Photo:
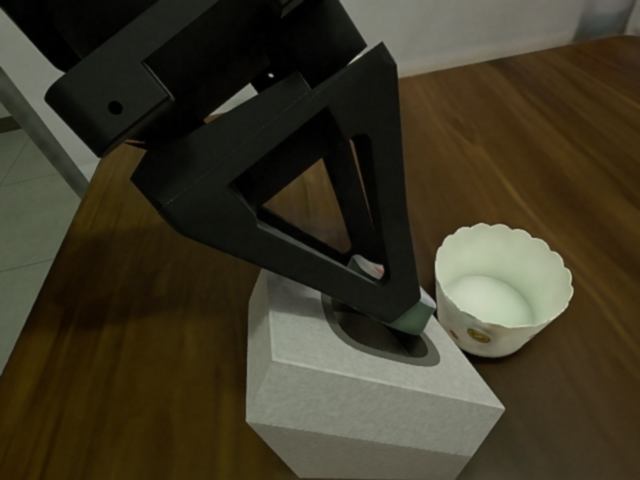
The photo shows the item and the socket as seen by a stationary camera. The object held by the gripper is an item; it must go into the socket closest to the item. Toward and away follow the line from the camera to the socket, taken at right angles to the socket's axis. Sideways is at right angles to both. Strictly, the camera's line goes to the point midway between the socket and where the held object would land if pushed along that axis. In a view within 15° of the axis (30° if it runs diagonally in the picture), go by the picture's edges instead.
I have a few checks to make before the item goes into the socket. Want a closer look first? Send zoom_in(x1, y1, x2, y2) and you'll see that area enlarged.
zoom_in(270, 210, 470, 410)
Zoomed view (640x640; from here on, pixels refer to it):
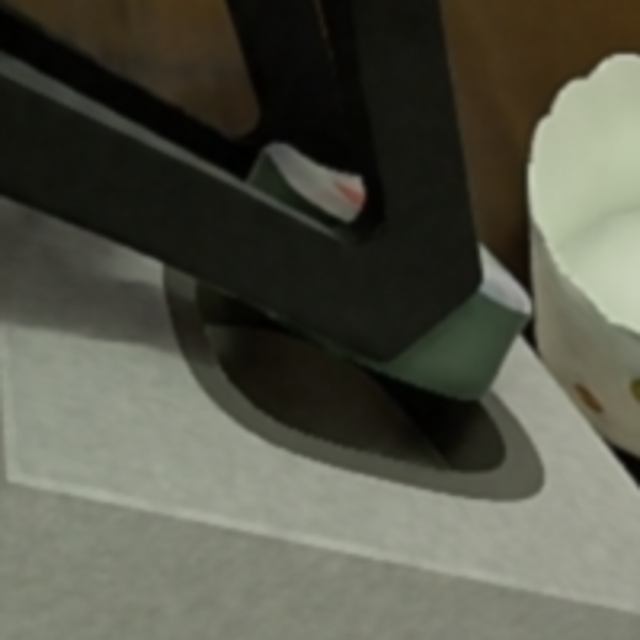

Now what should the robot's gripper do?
Tilt the item's tail end 9° to the near side, pivoting on its leading end. Shift the item 2.6 mm right and 3.2 mm to the near side. Then guide it straight in.
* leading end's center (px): (341, 314)
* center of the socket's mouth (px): (342, 360)
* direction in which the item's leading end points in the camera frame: [-0.45, 0.88, 0.15]
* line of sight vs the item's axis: 76°
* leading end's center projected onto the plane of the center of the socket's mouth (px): (328, 340)
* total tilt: 9°
